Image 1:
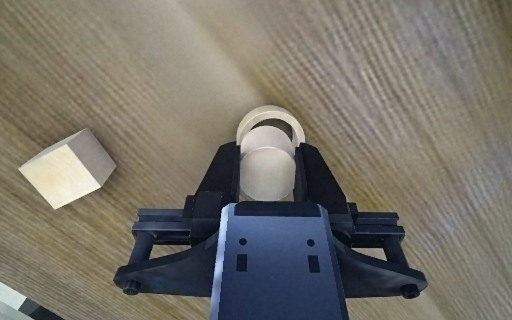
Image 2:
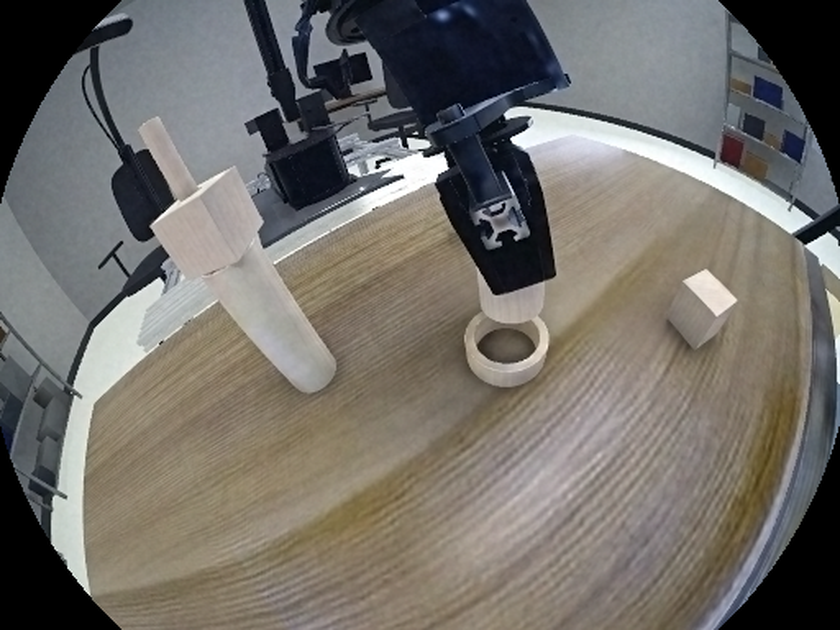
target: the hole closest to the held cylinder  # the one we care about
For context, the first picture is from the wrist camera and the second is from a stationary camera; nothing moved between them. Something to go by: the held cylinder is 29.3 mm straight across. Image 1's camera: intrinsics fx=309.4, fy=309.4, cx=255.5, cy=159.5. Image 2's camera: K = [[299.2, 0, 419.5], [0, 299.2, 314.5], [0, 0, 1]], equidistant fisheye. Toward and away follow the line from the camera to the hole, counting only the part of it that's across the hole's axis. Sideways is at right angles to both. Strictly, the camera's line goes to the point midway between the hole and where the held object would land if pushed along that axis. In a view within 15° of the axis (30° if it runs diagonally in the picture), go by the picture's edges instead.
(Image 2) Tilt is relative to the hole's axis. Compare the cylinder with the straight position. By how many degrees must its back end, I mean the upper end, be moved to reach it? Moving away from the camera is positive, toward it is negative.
-7°

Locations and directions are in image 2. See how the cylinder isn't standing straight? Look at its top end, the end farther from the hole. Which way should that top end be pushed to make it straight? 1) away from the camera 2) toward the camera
2

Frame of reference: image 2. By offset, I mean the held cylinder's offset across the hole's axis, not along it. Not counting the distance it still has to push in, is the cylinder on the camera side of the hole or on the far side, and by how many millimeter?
On the far side, 6 mm.

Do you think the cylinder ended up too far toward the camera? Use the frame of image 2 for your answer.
No

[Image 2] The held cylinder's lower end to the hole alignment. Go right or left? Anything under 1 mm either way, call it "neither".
left

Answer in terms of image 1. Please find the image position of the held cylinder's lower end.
(266, 150)

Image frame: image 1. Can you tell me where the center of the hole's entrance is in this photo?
(271, 144)

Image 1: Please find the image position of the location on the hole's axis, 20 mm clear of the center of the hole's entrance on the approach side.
(277, 156)

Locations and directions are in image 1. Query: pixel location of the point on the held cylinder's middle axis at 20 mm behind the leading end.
(266, 165)

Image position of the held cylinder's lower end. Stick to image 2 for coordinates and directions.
(511, 302)

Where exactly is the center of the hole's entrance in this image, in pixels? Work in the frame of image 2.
(506, 334)

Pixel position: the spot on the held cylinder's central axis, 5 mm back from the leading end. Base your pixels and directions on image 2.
(511, 293)

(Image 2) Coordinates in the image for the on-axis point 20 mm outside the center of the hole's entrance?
(507, 306)

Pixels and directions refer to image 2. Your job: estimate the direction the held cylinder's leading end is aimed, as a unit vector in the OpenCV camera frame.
[0.20, 0.75, 0.63]

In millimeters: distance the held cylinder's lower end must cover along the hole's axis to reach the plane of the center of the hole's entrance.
16 mm

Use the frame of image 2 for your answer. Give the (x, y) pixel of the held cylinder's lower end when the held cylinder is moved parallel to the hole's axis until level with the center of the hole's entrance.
(511, 325)

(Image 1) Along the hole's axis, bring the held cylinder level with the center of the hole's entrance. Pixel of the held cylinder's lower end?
(262, 140)

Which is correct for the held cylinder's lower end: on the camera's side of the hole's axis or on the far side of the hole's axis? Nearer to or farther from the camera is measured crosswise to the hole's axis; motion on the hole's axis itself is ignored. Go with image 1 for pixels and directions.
camera's side
